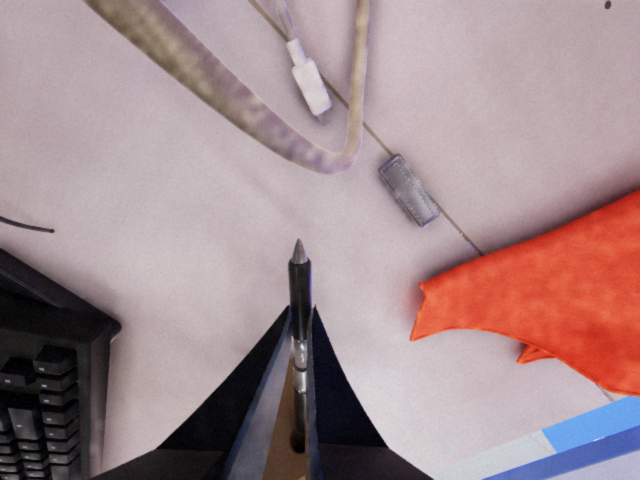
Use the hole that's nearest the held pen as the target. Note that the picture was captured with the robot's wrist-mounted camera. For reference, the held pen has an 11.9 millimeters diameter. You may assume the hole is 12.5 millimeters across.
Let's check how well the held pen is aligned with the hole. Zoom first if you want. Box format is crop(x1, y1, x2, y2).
crop(240, 360, 350, 470)
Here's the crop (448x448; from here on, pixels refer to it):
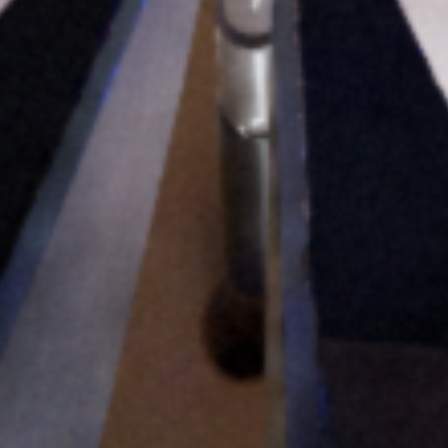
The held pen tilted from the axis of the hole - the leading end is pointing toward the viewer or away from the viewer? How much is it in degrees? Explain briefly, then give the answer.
If it were straight, the held pen would be seen about 26° from end-on
It's seen about 26° from end-on
Its rear end leans 26 - 26 = 0°
Answer: 0°
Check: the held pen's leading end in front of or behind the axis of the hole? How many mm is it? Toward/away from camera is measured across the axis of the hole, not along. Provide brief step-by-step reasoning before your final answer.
Leading end at (263, 256), hole at (246, 324)
Gap along the axis ≈ 0.6 mm
Pushed straight in, it lands at (263, 259)
Its miss has a component of 63.7 px away from the viewer
Scale that way ≈ 7.78 px/mm
Offset = 63.7 / 7.78 = 8.2 mm
Answer: 8.2 mm behind
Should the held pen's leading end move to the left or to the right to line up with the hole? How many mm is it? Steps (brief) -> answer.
Leading end at (263, 256), hole at (246, 324)
Gap along the axis ≈ 0.6 mm
Pushed straight in, it lands at (263, 259)
Its miss has a component of 18.2 px to the right
Scale that way ≈ 6.56 px/mm
Offset = 18.2 / 6.56 = 2.8 mm
Answer: 2.8 mm left
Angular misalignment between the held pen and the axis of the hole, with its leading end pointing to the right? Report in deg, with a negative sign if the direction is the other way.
1
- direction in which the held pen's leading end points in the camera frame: [-0.01, 0.91, 0.42]
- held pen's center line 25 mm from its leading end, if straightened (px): (262, 160)
